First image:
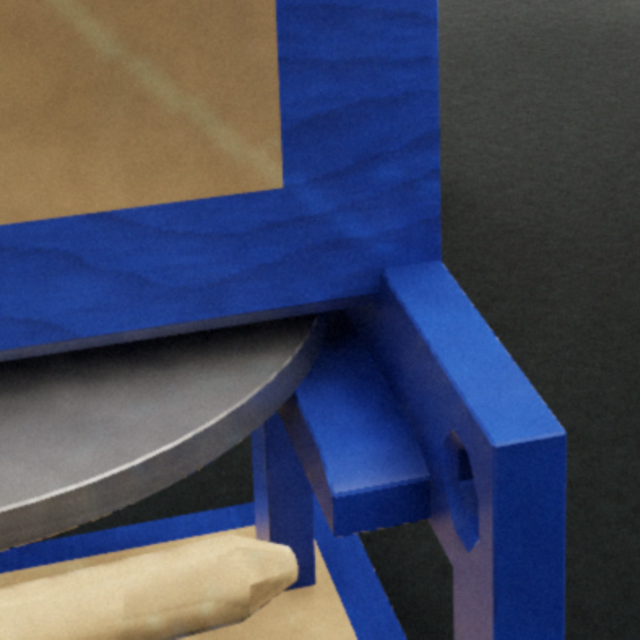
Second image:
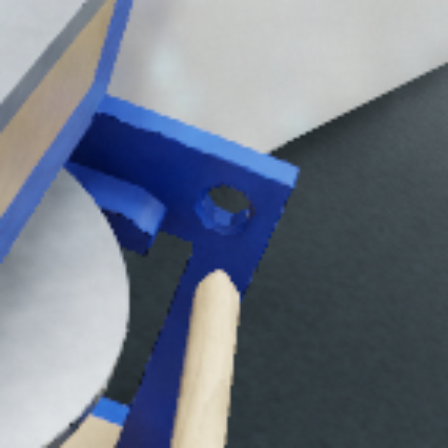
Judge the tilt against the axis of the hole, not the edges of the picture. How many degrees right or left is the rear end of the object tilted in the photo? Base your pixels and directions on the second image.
8° right.

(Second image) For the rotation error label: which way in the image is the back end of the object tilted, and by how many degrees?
Right, 8°

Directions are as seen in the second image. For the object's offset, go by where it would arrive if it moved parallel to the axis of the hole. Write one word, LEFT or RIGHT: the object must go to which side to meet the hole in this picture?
LEFT

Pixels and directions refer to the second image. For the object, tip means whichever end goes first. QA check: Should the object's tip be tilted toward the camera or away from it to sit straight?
The tip should be tilted 3° toward the camera.

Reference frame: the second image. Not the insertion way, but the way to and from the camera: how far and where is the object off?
2.2 mm too far from the camera

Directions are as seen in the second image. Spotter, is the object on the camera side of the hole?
No
